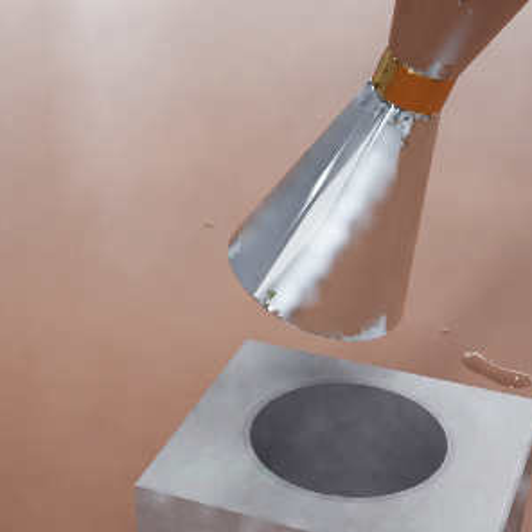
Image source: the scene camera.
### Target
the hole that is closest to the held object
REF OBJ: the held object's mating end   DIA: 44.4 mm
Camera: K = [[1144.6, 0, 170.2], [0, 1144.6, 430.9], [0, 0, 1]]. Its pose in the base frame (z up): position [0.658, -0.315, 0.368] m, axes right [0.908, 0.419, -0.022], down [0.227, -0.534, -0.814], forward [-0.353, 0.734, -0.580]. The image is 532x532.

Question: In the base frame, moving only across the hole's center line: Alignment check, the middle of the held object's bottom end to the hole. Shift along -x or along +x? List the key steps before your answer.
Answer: Move right ≈ 9.9 mm, along [0.96, 0.28, 0.00]
Move farther from the camera ≈ -24.5 mm, along [-0.28, 0.96, 0.00]
x: 9.9 × 0.96 + -24.5 × -0.28 = 16.4 mm
Final answer: +x

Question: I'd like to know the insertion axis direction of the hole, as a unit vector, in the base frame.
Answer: [0.00, 0.00, -1.00]

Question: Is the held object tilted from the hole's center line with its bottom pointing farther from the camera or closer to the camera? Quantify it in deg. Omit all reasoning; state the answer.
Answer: farther, 7°

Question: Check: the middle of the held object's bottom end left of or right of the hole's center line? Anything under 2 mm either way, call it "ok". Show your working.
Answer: Bottom at [316, 276], hole at [347, 436]
Gap along the axis ≈ 28.1 mm
Pushed straight in, it lands at [310, 376]
Its miss has a component of 41.2 px left
Scale that way ≈ 4.18 px/mm
Offset = 41.2 / 4.18 = 9.9 mm
Final answer: left

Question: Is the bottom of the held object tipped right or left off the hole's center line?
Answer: left

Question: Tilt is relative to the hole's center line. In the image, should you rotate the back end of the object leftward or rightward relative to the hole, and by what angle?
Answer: Leftward, 19°

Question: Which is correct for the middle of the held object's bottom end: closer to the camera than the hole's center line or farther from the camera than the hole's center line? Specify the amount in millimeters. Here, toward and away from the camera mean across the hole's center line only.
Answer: farther, 24.5 mm

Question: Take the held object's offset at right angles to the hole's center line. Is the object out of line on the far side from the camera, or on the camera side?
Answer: On the far side from the camera, 24.5 mm.

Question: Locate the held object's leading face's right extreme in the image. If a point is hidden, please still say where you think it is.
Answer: [403, 306]

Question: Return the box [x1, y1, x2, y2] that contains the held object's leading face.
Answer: [227, 217, 403, 341]

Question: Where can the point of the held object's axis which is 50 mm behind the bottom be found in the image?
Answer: [407, 91]

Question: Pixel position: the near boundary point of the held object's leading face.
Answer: [306, 332]

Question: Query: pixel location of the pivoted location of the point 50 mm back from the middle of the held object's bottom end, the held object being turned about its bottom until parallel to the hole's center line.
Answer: [328, 65]
